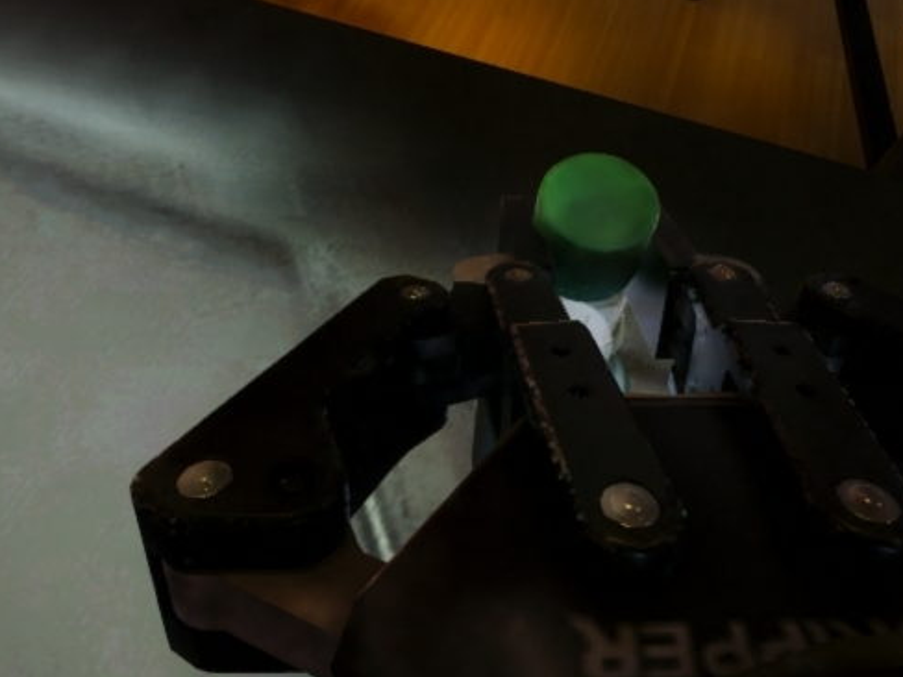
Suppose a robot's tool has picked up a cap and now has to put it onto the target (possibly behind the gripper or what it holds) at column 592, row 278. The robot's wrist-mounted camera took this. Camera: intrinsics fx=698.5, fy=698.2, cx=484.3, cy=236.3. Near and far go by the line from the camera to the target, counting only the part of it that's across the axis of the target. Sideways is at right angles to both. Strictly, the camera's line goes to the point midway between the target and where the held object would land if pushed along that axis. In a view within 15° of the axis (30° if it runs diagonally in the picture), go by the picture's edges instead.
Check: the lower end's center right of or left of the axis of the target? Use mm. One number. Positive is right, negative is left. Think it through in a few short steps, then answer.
Lower end at [582, 255], target at [592, 278]
Gap along the axis ≈ 8.5 mm
Pushed straight on, it lands at [576, 273]
Its miss has a component of 16.9 px left
Scale that way ≈ 4.2 px/mm
Offset = 16.9 / 4.2 = 4.0 mm
So: -4.0
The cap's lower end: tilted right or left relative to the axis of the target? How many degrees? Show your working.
Lower end at [582, 255]
20 mm back along its center line: [597, 205]
If it were straight, that would be at [598, 204]
The difference has a component of 0.4 px left
At about 4.88 px/mm, that's 0.4 / 4.88 = 0.1 mm
Its rear end leans asin(0.1 / 20) = 0° that way
So: 0°
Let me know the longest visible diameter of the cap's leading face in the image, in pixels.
109 px
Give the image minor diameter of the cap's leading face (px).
91 px
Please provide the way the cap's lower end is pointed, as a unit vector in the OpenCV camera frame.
[-0.04, 0.53, 0.85]
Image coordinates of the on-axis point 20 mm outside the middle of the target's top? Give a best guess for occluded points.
[609, 232]
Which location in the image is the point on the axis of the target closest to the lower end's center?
[598, 260]
